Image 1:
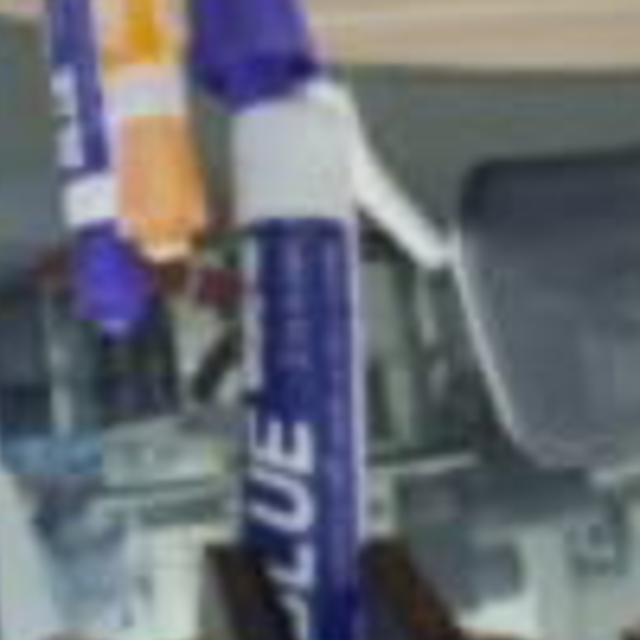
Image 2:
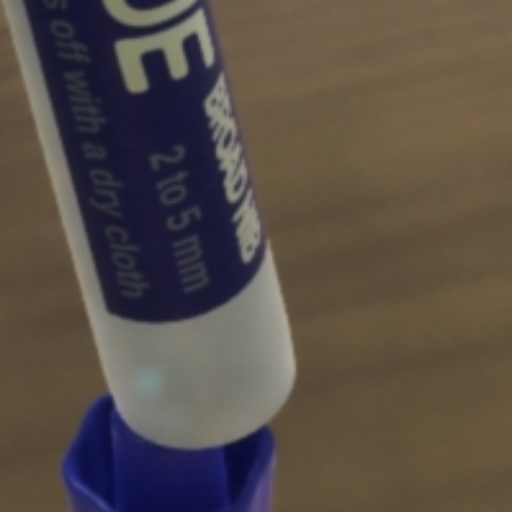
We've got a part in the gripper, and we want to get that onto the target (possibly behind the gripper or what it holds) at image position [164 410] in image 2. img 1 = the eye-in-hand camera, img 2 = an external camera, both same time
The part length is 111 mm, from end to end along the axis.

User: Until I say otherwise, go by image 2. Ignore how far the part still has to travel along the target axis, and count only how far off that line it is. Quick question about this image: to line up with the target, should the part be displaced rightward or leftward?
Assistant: It should be displaced leftward.
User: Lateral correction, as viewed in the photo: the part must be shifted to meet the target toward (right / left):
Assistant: Left
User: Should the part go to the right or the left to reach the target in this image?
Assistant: The left
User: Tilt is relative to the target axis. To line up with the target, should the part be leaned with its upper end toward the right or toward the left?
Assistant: Its upper end should be leaned toward the right.
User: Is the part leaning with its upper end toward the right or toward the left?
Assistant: Its upper end is leaning toward the left.
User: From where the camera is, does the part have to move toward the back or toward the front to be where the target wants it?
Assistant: front
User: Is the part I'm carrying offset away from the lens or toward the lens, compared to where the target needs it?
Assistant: It's offset away from the lens.
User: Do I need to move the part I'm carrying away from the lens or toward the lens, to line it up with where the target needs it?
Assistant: I need to move it toward the lens.
